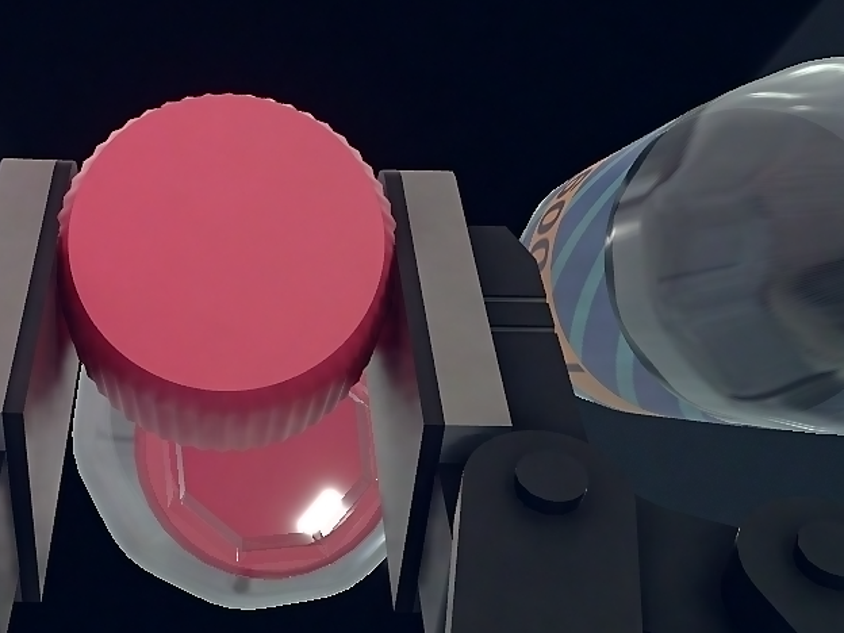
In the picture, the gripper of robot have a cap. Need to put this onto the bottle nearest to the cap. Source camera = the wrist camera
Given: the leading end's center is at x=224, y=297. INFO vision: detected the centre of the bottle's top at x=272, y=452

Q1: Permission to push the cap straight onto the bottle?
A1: Not yet. Tilt the cap's back end 16° toward the bottom of the picture, pivoting on its leading end. Shift the cap 5 mm to the right and 16 mm toward the bottom of the picture. Then slide it straight on.
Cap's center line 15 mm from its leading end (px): x=226, y=242
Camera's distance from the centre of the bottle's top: 15.0 cm
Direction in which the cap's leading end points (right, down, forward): [-0.01, 0.29, 0.96]
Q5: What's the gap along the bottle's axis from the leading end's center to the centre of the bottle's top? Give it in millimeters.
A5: Unclear from nearly end-on: probably 2 to 18 mm. A look from the side would help.
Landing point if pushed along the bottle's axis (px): x=225, y=304
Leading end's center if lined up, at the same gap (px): x=277, y=461
